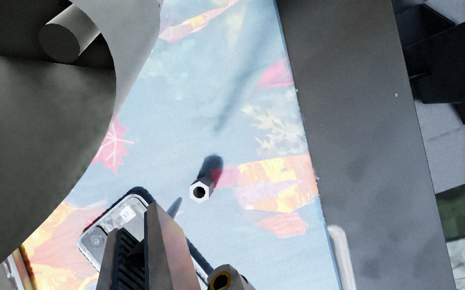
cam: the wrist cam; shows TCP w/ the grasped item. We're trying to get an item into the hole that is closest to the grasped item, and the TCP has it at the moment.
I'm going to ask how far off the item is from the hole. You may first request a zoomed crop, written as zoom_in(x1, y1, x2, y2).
zoom_in(130, 120, 230, 220)
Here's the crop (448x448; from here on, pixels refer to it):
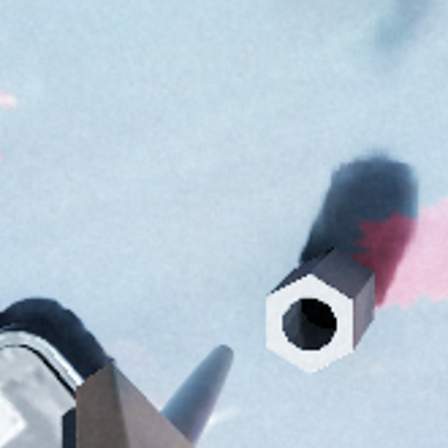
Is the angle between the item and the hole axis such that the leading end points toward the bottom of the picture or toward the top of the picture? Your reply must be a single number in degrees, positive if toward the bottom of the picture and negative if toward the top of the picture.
3
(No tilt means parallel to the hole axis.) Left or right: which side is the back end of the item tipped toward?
Right
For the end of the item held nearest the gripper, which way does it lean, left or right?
right
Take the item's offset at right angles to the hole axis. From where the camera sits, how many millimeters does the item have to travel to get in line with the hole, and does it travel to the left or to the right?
8.4 mm, to the right
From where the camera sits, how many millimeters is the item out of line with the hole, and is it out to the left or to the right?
8.4 mm, to the left
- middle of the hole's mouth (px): (309, 324)
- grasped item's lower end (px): (222, 356)
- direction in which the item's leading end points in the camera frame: [-0.02, -0.06, 1.00]
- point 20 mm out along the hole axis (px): (282, 357)
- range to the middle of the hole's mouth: 24.7 cm
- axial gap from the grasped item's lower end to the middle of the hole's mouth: 23.4 mm
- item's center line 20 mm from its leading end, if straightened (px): (184, 396)
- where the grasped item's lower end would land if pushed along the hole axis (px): (259, 317)
